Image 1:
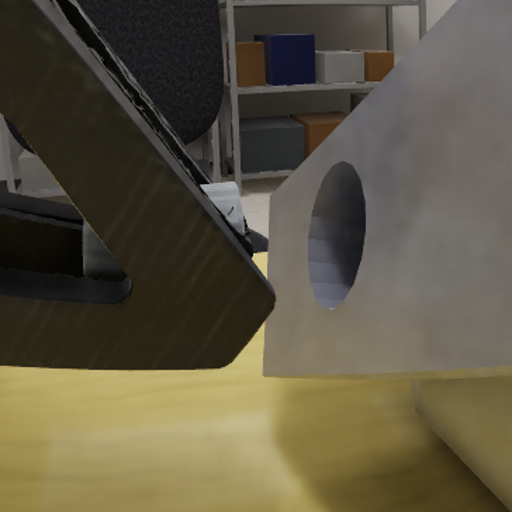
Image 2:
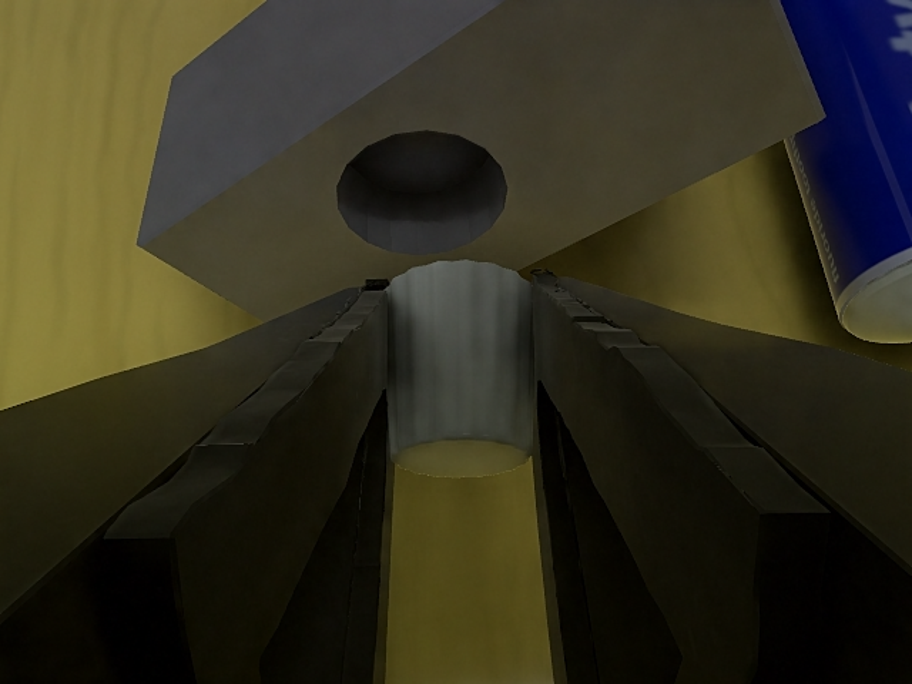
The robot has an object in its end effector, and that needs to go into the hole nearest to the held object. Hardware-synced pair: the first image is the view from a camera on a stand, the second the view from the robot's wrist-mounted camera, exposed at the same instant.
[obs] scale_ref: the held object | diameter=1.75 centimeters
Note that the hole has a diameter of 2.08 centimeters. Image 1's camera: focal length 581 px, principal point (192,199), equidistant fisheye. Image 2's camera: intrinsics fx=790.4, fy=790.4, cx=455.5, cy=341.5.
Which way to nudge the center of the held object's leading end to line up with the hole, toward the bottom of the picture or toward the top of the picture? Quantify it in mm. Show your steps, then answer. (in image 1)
Leading end at (239,249), hole at (333,234)
Gap along the axis ≈ 13.8 mm
Pushed straight in, it lands at (337,258)
Its miss has a component of 23.1 px toward the bottom of the picture
Scale that way ≈ 7.28 px/mm
Offset = 23.1 / 7.28 = 3.2 mm
Answer: Up, 3.2 mm
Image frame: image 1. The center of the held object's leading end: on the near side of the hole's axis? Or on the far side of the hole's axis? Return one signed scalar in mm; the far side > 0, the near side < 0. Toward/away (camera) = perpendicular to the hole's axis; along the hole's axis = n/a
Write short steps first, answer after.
Image 1: leading end at (239,249), hole at (333,234)
Image 2: leading end at (458,296), hole at (422,198)
Let g be the gap along the axis, d the offset away from image 1's camera, and s the offset downward in image 1
s ≈ 3.2 mm
In image 1 it looks 11.8 mm out along the axis: 0.93 g + 0.38 d - 0.01 s = 11.8
In image 2 it looks 3.4 mm across the axis (right is positive): -0.94 d + 0.34 s = 3.4
Solving: g = 13.7 mm, d = -2.5 mm
Answer: -2.5
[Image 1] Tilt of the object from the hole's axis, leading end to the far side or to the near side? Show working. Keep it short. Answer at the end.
Leading end at (239,249)
10 mm back along its center line: (162,252)
If it were straight, that would be at (162,241)
The difference has a component of 0.9 px to the far side
At about 0.79 px/mm, that's 0.9 / 0.79 = 1.1 mm
Its tail end leans asin(1.1 / 10) = 6° that way, so its leading end points to the near side
Answer: Near side
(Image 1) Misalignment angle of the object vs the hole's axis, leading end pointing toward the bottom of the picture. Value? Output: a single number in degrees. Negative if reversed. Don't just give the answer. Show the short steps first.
Leading end at (239,249)
10 mm back along its center line: (162,252)
If it were straight, that would be at (162,241)
The difference has a component of 11.2 px toward the bottom of the picture
At about 7.82 px/mm, that's 11.2 / 7.82 = 1.4 mm
Its tail end leans asin(1.4 / 10) = 8° that way, so its leading end points toward the top of the picture
Answer: -8
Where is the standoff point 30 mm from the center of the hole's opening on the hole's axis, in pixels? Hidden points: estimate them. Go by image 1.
(116,211)
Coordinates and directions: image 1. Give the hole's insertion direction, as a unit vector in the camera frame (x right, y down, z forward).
[0.98, 0.11, 0.14]
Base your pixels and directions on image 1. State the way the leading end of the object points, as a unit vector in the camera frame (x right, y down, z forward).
[1.00, -0.04, 0.03]
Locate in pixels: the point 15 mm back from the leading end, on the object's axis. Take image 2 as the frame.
(460,421)
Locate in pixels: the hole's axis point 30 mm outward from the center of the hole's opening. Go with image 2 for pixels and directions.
(436,412)
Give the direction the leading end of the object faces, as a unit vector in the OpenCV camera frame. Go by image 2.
[-0.01, -0.91, 0.42]
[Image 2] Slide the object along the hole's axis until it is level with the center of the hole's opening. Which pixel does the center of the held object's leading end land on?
(450,209)
